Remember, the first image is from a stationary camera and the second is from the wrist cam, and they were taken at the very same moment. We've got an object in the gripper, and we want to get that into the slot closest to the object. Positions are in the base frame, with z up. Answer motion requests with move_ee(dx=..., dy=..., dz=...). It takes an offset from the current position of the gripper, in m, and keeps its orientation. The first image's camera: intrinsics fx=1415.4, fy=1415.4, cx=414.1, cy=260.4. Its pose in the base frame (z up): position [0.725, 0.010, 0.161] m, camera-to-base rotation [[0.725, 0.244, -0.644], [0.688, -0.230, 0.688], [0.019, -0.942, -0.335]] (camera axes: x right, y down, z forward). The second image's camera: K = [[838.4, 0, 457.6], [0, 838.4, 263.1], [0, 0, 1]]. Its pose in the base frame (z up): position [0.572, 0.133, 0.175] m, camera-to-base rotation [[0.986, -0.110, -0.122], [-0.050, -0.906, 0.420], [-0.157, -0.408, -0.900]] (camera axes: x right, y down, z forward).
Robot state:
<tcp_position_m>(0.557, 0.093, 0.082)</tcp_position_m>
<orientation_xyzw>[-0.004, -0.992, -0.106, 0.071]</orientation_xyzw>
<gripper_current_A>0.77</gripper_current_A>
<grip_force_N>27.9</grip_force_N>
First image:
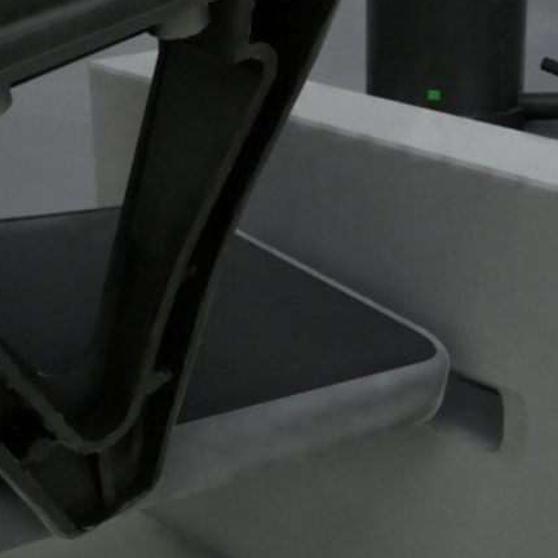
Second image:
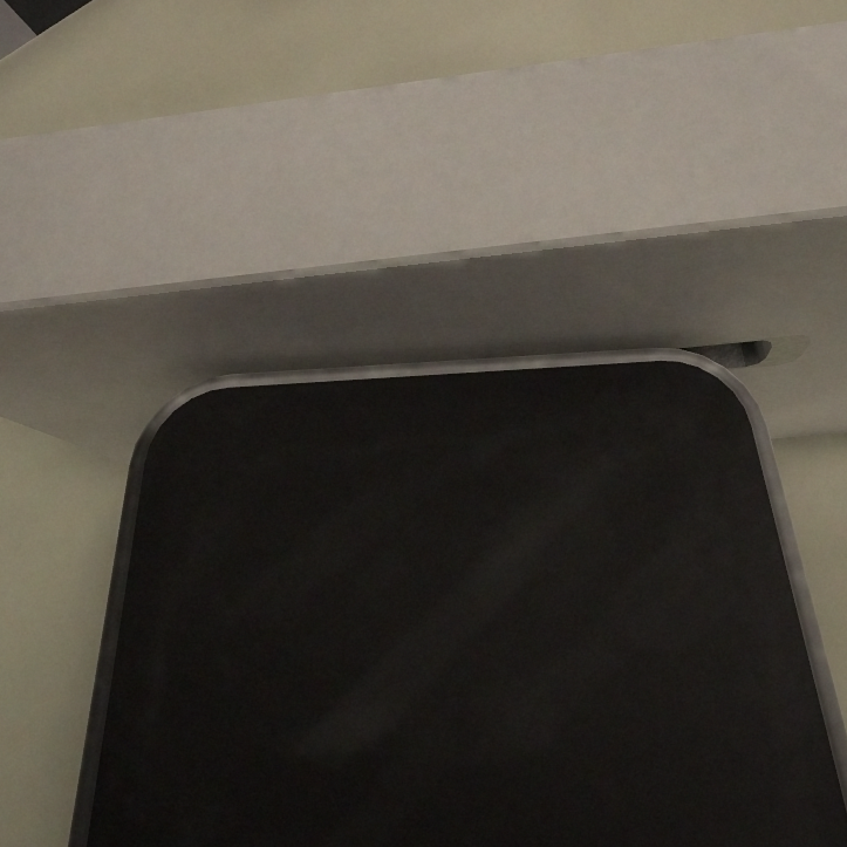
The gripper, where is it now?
(0.557, 0.093, 0.082)
